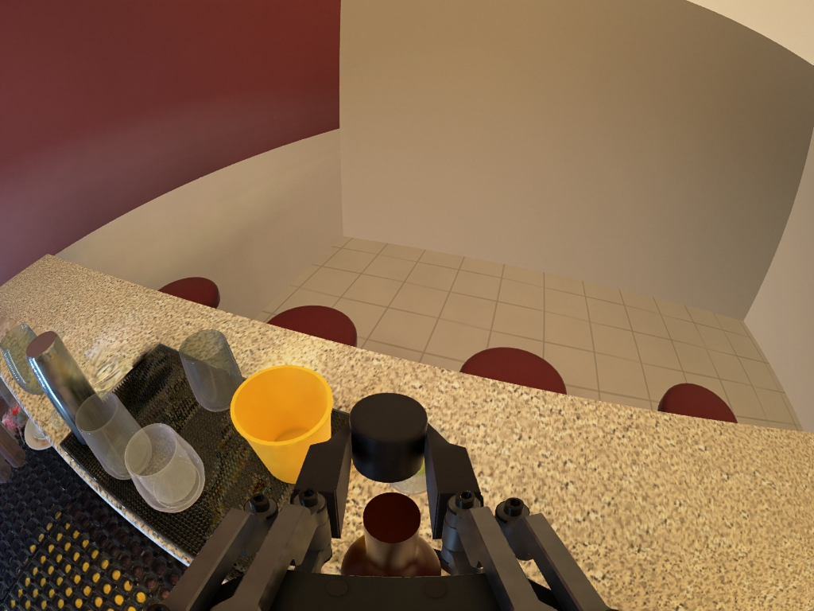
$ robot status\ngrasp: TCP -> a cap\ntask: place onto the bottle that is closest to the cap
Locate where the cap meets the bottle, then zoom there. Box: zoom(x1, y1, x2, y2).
zoom(290, 360, 510, 580)
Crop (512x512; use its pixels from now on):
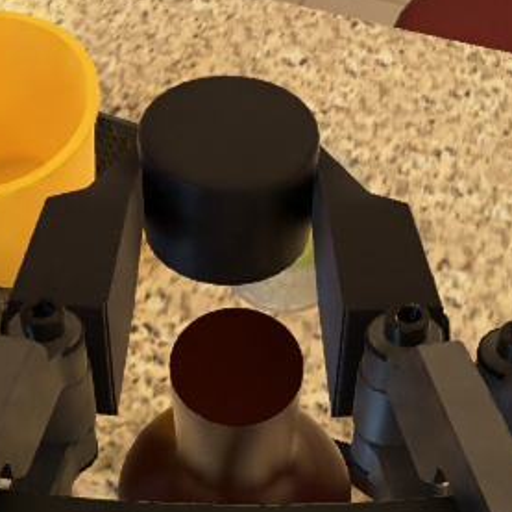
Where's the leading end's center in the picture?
(227, 223)
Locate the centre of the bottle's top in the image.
(236, 363)
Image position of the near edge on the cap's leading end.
(226, 286)
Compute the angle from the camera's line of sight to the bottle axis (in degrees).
22.5°
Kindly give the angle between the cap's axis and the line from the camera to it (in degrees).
43.9°
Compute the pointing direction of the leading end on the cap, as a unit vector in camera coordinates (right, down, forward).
[-0.04, 0.92, 0.38]
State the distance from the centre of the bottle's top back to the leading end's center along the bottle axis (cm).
3.35 cm
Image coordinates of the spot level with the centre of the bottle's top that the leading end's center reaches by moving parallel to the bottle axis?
(227, 302)
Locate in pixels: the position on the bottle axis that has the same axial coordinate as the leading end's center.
(237, 292)
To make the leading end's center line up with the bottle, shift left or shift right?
Right
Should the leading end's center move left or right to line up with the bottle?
Right
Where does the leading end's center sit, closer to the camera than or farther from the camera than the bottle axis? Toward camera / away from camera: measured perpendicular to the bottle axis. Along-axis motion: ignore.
Farther
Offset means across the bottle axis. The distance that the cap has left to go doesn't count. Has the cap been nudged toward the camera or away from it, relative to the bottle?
Away from it
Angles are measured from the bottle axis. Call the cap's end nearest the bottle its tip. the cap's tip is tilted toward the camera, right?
yes
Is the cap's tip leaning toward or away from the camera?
It's leaning toward the camera.
